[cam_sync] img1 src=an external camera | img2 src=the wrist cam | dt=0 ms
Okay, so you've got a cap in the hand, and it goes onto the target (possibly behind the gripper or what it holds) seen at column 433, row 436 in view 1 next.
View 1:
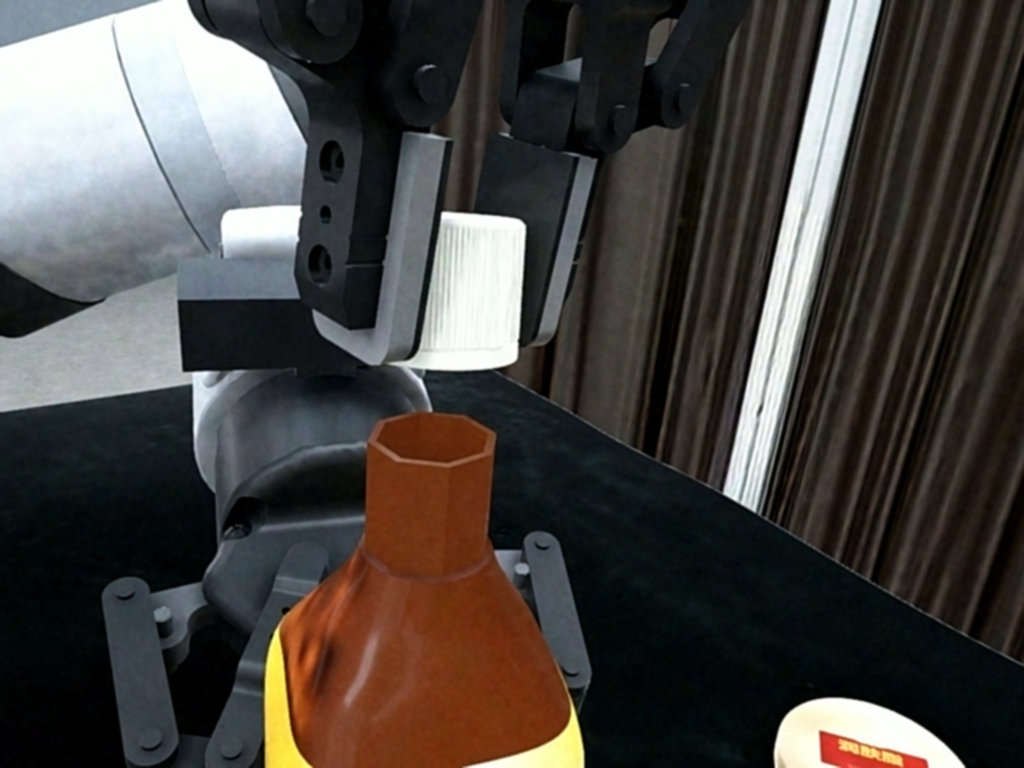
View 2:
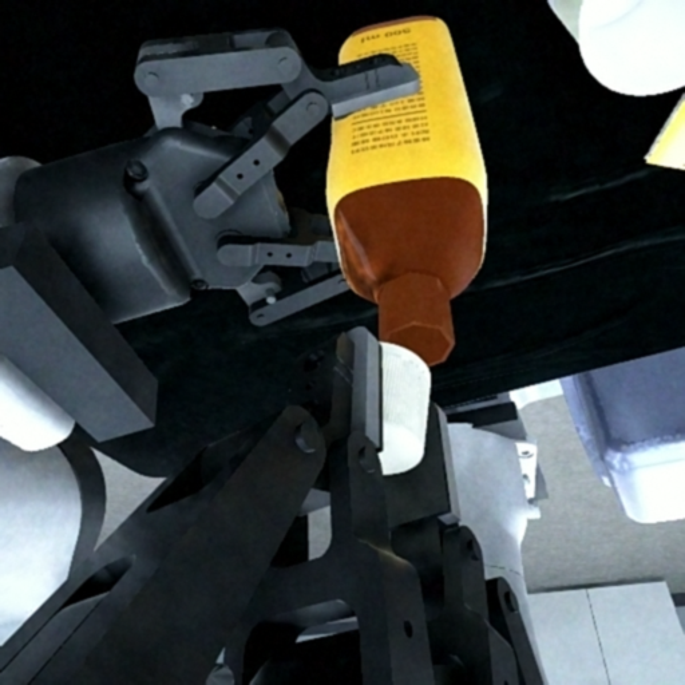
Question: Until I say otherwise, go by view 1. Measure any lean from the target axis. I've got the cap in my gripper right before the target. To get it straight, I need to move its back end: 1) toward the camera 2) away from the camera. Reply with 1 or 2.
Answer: 1

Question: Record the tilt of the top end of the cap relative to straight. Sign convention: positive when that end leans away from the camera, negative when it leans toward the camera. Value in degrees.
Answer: 8°

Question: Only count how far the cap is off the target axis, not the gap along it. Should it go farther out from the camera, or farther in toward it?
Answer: Farther in toward the camera, 11.1 mm.

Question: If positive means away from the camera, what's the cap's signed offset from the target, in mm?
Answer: +11.1 mm

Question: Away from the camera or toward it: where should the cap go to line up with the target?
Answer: Toward it
